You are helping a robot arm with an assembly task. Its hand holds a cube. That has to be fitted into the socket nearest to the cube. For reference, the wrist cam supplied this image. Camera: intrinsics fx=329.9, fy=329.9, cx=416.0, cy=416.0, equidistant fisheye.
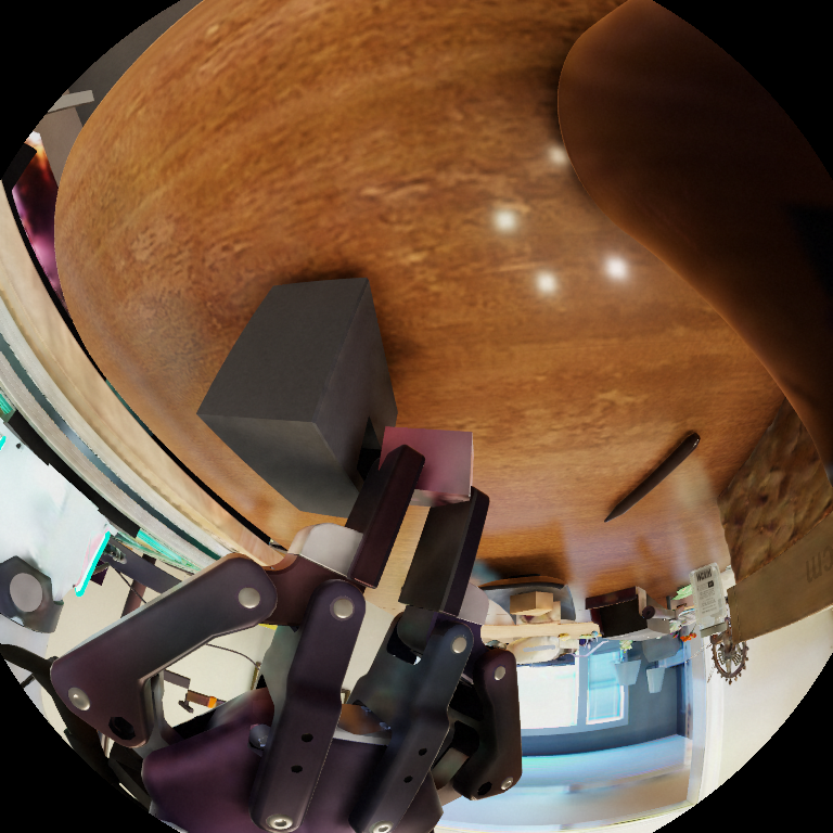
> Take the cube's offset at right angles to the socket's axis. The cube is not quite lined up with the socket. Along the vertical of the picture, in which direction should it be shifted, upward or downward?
Upward
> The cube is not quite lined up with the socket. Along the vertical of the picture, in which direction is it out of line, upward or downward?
Downward
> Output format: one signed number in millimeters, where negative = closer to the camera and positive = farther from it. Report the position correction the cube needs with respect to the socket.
8
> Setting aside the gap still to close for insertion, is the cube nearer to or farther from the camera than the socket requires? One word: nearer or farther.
nearer
